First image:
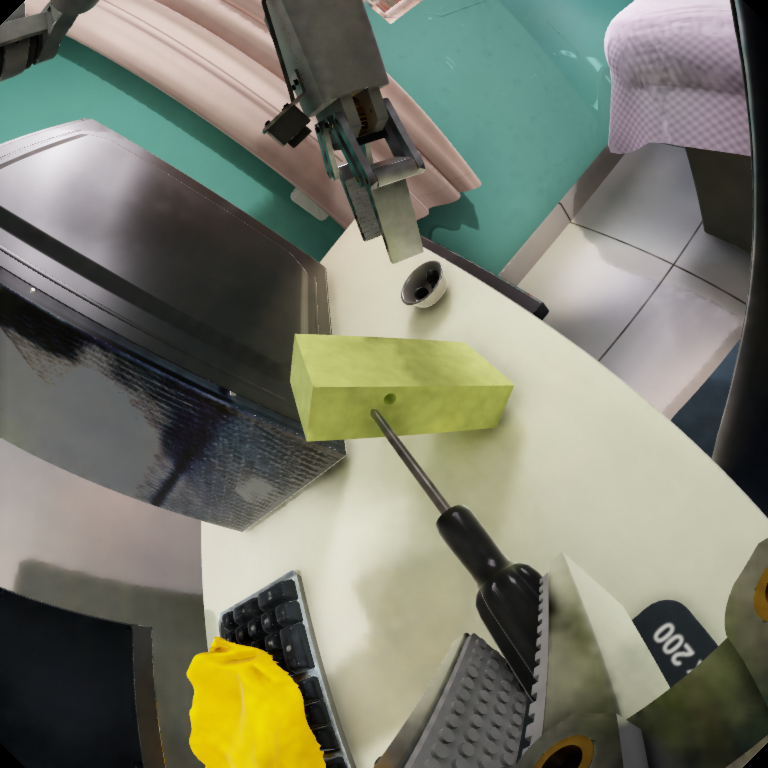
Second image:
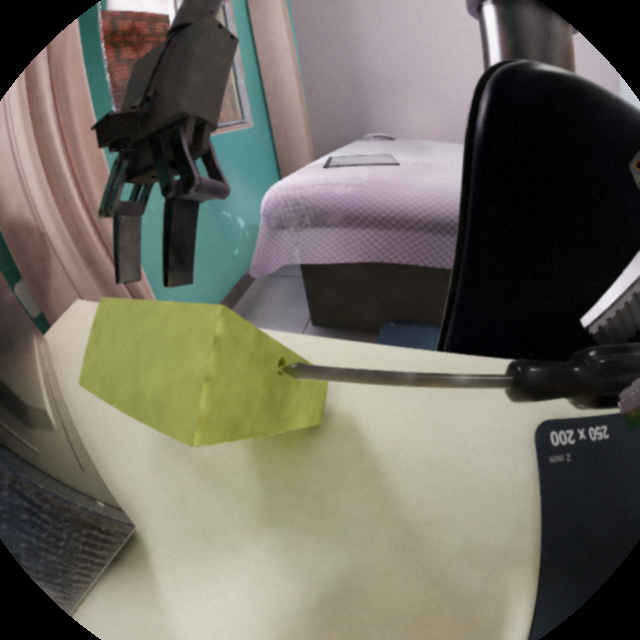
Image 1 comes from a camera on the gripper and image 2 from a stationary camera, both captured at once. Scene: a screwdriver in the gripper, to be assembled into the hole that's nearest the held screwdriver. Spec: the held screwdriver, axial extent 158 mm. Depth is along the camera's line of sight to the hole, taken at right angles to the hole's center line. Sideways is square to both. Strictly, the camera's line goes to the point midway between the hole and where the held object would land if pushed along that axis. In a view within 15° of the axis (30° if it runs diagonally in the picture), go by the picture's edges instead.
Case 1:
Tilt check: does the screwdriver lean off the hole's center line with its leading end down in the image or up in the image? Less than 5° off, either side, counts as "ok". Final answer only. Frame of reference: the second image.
ok
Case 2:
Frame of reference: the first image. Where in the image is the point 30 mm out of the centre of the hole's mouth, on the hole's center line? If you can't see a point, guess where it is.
(418, 443)
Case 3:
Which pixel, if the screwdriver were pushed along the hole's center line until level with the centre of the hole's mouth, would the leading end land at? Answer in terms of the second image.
(266, 367)
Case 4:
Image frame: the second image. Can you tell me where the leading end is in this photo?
(273, 368)
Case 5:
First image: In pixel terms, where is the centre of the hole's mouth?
(389, 399)
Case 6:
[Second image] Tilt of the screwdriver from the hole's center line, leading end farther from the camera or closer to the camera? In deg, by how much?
3° closer
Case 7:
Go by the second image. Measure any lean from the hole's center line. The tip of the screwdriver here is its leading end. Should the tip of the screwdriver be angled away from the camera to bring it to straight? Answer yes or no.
yes
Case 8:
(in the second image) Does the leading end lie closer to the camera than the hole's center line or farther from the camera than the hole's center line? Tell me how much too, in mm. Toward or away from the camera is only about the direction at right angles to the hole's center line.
10 mm closer
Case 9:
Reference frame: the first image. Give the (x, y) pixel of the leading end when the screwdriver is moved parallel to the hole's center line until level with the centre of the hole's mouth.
(367, 403)
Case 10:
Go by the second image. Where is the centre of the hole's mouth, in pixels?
(281, 366)
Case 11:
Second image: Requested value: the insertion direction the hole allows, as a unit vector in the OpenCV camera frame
[-0.96, -0.08, 0.27]
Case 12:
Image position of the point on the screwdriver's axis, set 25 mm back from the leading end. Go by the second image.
(368, 376)
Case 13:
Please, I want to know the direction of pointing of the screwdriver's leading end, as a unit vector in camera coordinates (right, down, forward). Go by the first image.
[-0.41, -0.47, 0.78]
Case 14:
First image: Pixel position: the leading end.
(368, 405)
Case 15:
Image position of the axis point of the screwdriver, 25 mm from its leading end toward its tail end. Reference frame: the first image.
(394, 440)
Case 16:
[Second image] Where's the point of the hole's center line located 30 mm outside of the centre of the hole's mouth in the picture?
(381, 379)
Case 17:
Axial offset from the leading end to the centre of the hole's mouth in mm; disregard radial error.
2 mm
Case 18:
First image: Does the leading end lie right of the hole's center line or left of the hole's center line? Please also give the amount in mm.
9 mm left
